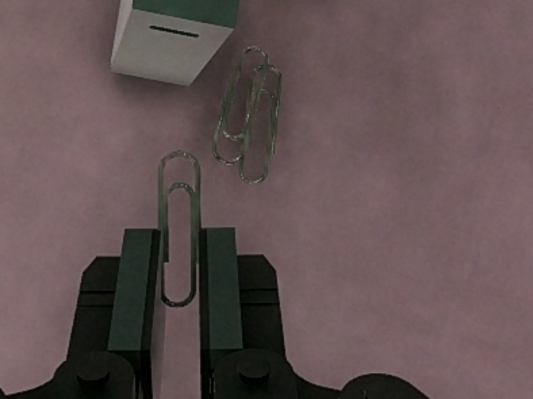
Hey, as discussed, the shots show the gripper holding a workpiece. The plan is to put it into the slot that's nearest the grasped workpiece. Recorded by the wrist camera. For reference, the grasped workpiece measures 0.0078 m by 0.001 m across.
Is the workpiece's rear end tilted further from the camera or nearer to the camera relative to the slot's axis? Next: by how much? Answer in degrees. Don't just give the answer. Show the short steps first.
If it were straight, the workpiece would be seen about 82° from end-on
It's seen about 79° from end-on
Its rear end leans 82 - 79 = 3° nearer to the camera, so its leading end points further from the camera
Answer: Nearer, 3°

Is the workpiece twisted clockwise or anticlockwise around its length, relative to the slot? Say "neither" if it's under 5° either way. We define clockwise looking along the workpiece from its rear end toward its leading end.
Anticlockwise

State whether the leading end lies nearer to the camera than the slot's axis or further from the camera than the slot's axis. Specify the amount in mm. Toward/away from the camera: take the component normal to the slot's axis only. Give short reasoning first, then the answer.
Leading end at (179, 150), slot at (174, 31)
Gap along the axis ≈ 22.6 mm
Pushed straight in, it lands at (198, 29)
Its miss has a component of 6.2 px nearer to the camera
Scale that way ≈ 1.31 px/mm
Offset = 6.2 / 1.31 = 4.7 mm
Answer: Nearer, 4.7 mm

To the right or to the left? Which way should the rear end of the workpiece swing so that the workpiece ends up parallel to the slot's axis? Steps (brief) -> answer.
Leading end at (179, 150)
20 mm back along its center line: (179, 260)
If it were straight, that would be at (161, 259)
The difference has a component of 17.7 px to the right
At about 5.59 px/mm, that's 17.7 / 5.59 = 3.2 mm
Its rear end leans asin(3.2 / 20) = 9° that way, so its leading end points to the left
Answer: Left

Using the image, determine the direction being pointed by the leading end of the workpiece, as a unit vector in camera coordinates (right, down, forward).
[-0.01, -0.99, 0.13]
